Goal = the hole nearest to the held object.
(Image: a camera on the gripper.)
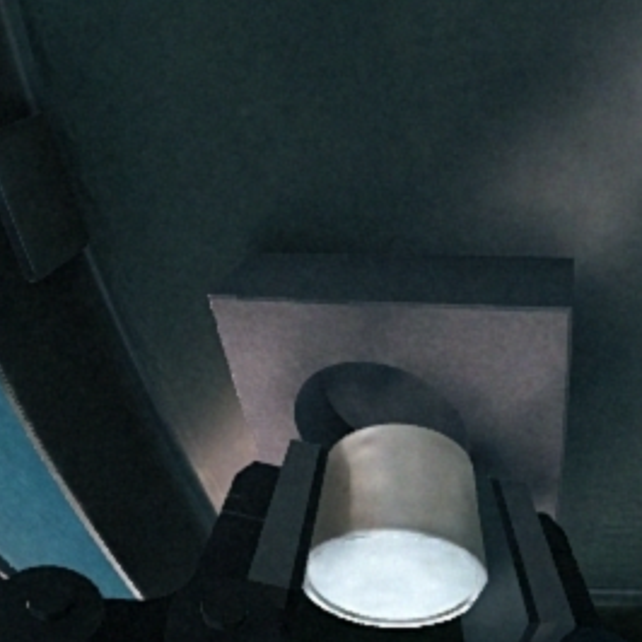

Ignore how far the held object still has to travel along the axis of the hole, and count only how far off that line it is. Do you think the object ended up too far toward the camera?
No
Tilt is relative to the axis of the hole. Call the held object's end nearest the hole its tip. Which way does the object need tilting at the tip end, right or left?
Right
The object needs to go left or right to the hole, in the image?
Left
